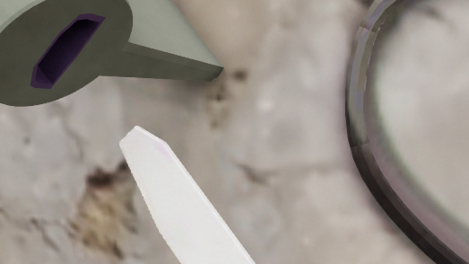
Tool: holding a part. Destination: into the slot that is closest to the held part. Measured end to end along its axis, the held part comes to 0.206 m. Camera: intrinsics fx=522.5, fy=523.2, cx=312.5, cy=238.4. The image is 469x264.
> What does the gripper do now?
Swing the part's back end 3 deg right, pivoting on its leading end. Move the part 11.8 mm towards the camera. Then slide it straight in.
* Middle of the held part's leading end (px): (128, 133)
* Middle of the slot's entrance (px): (63, 52)
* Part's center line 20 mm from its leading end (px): (175, 203)
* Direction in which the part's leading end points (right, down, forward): [-0.56, -0.83, -0.01]
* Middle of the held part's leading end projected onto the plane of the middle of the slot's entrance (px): (81, 74)
